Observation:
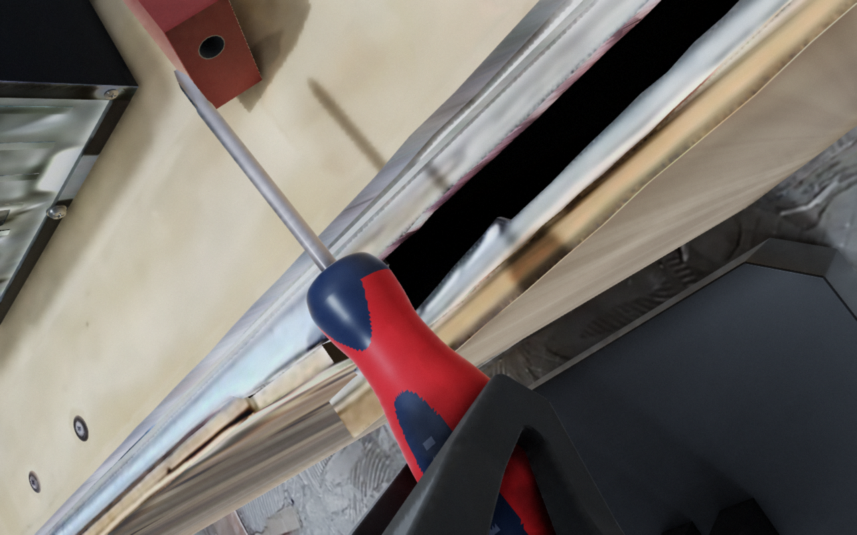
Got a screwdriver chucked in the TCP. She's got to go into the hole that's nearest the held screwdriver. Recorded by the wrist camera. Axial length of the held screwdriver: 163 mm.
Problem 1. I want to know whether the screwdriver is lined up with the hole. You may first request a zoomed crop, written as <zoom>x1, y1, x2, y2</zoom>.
<zoom>40, 0, 260, 220</zoom>
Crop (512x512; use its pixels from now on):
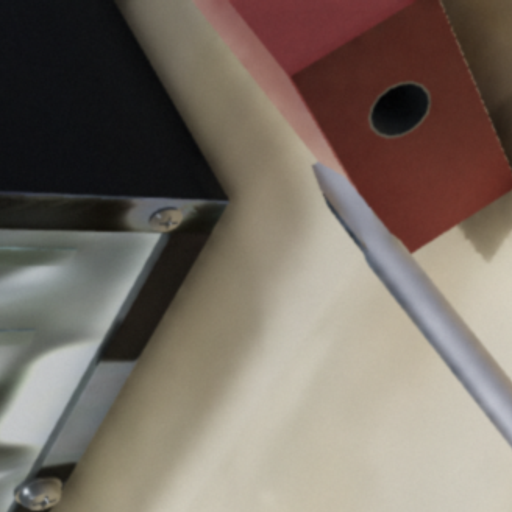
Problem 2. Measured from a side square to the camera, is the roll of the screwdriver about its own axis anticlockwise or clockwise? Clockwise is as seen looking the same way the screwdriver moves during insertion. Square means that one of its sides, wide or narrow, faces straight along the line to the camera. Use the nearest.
clockwise
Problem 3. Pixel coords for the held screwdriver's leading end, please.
(315, 165)
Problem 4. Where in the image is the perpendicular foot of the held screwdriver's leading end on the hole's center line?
(441, 160)
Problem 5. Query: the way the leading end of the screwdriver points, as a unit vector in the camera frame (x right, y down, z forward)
[-0.62, -0.74, 0.25]
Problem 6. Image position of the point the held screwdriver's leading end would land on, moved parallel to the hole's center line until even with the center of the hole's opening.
(272, 111)
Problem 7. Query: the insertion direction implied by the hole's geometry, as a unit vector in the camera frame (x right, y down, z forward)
[-0.62, -0.74, 0.27]
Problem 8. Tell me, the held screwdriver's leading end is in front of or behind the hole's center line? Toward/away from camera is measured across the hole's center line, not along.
in front
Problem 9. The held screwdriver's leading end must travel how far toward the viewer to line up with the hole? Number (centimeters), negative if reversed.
-1.24
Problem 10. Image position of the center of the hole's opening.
(400, 109)
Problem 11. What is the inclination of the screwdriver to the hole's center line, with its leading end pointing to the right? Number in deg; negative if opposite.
0
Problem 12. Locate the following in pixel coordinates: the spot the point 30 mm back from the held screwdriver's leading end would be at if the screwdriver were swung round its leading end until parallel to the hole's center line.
(456, 345)
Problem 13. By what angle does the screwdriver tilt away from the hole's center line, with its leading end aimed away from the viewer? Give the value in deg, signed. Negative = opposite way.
-1
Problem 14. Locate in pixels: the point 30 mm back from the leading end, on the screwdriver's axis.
(459, 347)
